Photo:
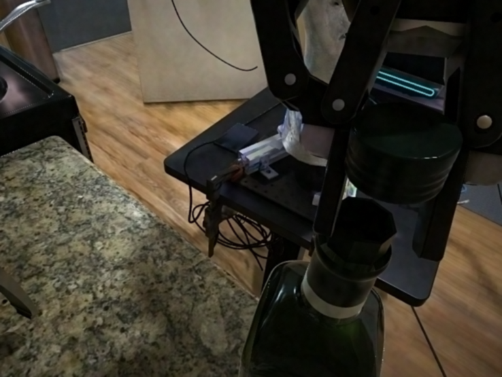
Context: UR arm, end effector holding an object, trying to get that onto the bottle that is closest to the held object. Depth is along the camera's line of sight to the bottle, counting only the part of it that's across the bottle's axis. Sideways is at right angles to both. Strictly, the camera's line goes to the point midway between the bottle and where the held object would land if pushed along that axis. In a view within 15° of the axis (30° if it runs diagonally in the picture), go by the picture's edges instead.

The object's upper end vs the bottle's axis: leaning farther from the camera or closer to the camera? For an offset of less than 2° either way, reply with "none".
Closer
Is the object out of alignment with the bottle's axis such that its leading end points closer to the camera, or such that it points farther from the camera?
Farther
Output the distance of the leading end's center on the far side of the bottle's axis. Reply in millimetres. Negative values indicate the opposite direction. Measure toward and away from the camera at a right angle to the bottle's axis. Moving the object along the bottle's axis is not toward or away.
-3.7
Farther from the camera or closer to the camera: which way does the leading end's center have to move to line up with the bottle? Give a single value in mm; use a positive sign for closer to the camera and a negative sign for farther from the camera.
-3.7
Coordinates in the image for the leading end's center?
(392, 171)
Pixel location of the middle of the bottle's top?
(364, 218)
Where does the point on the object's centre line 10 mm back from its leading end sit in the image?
(399, 146)
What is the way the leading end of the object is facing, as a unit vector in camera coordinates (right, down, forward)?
[0.04, 0.72, 0.69]
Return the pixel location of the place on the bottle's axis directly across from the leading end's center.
(388, 163)
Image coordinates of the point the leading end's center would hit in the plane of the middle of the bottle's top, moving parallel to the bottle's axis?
(366, 227)
